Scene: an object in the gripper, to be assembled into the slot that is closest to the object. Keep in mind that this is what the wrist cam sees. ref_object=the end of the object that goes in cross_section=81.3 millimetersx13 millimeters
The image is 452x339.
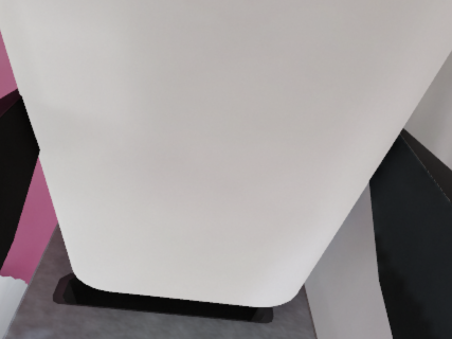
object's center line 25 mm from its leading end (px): (190, 249)
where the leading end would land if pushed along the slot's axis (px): (183, 298)
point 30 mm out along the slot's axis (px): (170, 251)
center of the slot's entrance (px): (166, 297)
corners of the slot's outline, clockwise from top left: (70, 273), (262, 292), (265, 322), (60, 302)
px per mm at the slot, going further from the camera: 2.1
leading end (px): (184, 289)
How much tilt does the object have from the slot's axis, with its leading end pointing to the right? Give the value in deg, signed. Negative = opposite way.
+1
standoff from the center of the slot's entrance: 6.8 mm
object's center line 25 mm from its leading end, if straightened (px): (191, 249)
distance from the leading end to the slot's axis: 7.0 mm
